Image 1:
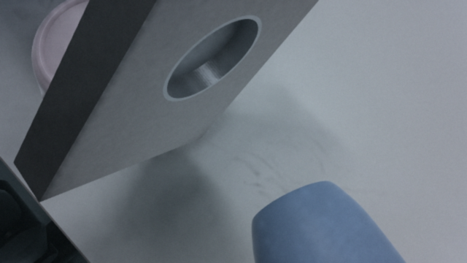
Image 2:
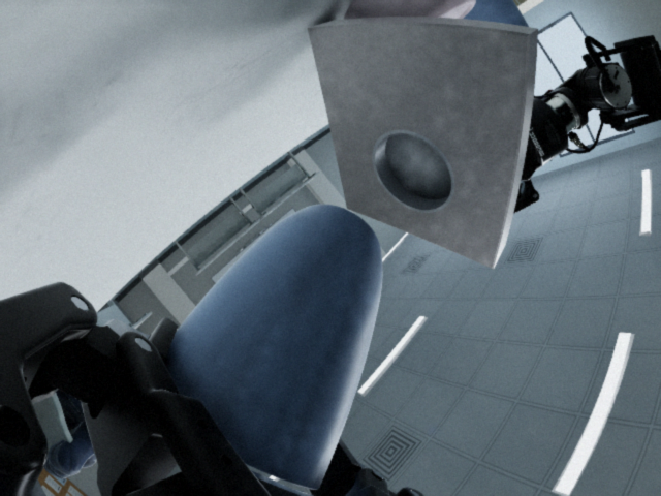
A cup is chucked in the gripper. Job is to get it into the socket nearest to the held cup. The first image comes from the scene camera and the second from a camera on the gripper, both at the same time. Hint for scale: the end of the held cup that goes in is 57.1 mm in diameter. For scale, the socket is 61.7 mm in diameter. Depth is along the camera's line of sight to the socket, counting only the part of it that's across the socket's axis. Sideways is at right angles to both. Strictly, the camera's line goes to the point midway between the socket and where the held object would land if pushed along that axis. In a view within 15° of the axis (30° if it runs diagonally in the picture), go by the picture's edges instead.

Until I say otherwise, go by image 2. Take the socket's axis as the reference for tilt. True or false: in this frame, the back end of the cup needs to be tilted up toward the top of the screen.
True
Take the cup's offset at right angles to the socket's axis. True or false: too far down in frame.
False
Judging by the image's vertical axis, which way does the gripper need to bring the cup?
Down
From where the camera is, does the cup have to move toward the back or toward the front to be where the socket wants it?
back
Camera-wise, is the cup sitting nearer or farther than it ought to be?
nearer
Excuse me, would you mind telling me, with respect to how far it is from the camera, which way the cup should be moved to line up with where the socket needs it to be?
Farther from the camera
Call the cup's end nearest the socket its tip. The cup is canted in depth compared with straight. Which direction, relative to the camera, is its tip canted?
Away from the camera
